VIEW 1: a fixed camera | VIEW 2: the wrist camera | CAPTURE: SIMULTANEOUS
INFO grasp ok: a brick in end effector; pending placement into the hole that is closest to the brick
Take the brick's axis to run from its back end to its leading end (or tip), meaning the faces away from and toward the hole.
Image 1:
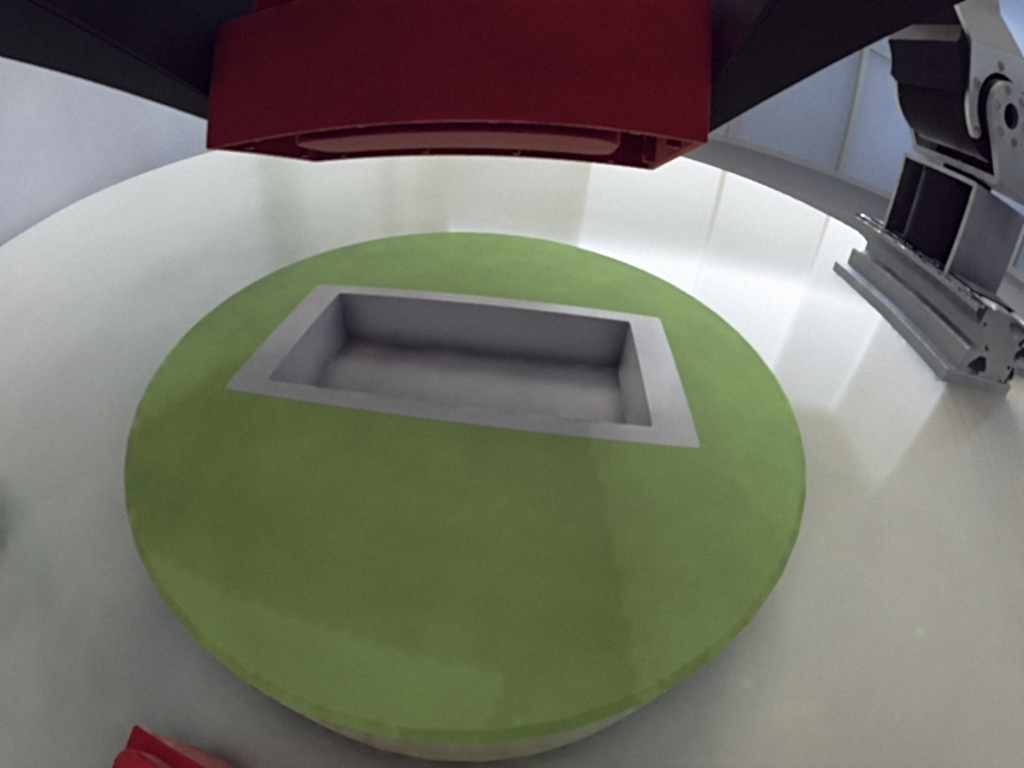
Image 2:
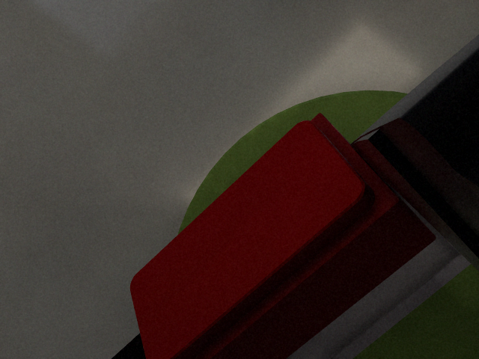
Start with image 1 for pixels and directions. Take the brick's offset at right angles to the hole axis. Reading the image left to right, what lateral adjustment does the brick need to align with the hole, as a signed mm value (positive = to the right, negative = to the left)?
+2.7 mm
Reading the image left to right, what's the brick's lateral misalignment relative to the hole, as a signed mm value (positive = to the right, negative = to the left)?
-2.7 mm
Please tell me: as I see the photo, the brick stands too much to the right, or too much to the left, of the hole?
Too much to the left
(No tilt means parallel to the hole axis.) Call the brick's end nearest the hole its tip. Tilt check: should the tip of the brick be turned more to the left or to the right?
right
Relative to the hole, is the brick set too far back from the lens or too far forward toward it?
Too far forward toward the lens, 1.2 mm.
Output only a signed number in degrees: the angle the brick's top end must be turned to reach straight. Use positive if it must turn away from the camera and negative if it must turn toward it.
-17
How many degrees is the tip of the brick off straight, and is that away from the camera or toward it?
17°, toward the camera
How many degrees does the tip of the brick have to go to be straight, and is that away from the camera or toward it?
17°, away from the camera
